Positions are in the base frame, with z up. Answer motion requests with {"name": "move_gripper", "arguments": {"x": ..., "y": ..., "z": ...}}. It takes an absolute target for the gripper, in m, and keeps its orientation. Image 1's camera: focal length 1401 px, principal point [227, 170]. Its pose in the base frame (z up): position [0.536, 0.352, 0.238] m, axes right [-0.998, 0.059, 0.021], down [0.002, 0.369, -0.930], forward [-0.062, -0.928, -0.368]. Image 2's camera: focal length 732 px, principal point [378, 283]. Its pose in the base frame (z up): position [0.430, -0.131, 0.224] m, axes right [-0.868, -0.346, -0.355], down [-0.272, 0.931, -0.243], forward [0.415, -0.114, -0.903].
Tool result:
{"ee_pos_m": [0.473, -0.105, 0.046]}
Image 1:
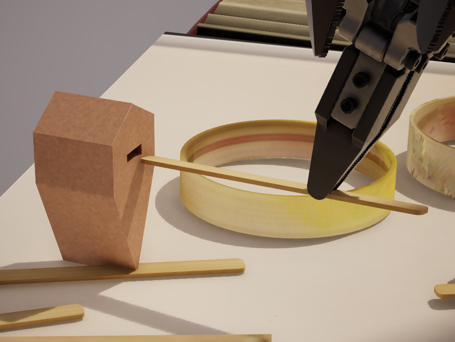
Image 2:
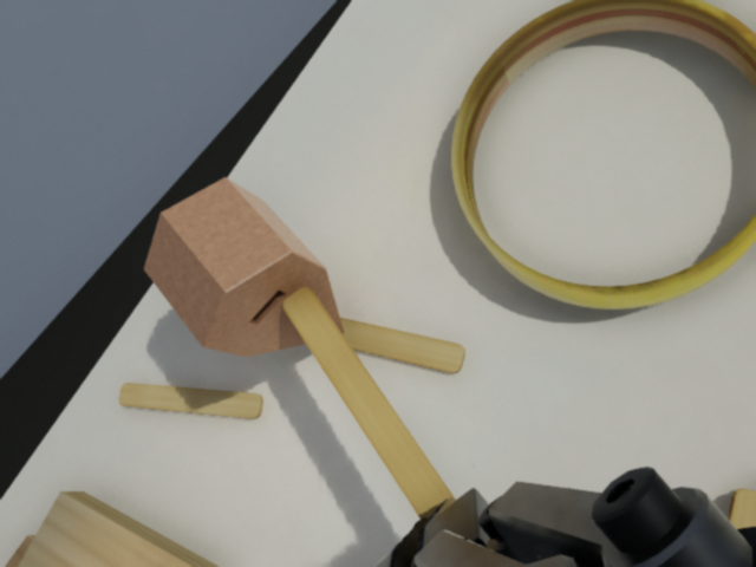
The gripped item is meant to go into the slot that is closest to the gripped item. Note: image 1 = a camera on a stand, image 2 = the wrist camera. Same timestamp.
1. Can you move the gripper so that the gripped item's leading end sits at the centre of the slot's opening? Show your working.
Now at [0.473, -0.105, 0.046]
Move by [0.004, 0.006, 0.004]
x: 0.473 + 0.004 = 0.477
y: -0.105 + 0.006 = -0.099
z: 0.046 + 0.004 = 0.050
Answer: {"name": "move_gripper", "arguments": {"x": 0.477, "y": -0.099, "z": 0.050}}
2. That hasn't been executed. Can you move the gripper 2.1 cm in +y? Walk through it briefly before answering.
Now at [0.473, -0.105, 0.046]
Move by [0.000, 0.021, 0.000]
x: 0.473 + 0.000 = 0.473
y: -0.105 + 0.021 = -0.084
z: 0.046 + 0.000 = 0.046
Answer: {"name": "move_gripper", "arguments": {"x": 0.473, "y": -0.084, "z": 0.046}}
